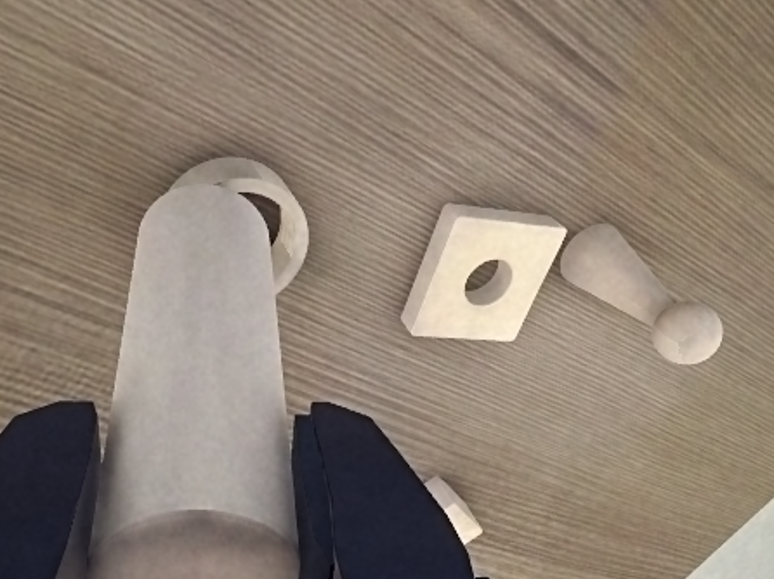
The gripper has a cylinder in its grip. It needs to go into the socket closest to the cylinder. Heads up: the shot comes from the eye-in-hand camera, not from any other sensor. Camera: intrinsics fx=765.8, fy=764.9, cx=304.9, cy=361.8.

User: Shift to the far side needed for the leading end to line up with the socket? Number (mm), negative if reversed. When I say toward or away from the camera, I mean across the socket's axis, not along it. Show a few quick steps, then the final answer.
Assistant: Leading end at (204, 241), socket at (239, 247)
Gap along the axis ≈ 32.3 mm
Pushed straight in, it lands at (180, 184)
Its miss has a component of 82.4 px to the near side
Scale that way ≈ 3.36 px/mm
Offset = 82.4 / 3.36 = 24.5 mm
Answer: 24.5
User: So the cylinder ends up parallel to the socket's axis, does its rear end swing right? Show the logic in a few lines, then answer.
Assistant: Leading end at (204, 241)
50 mm back along its center line: (200, 387)
If it were straight, that would be at (259, 369)
The difference has a component of 61.2 px left
At about 5.65 px/mm, that's 61.2 / 5.65 = 10.8 mm
Its rear end leans asin(10.8 / 50) = 12° that way, so its leading end points right
Answer: Yes
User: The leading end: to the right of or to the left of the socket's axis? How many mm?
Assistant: 7.2 mm left
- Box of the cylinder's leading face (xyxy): [138, 182, 268, 294]
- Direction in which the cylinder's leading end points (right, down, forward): [-0.08, -0.64, 0.76]
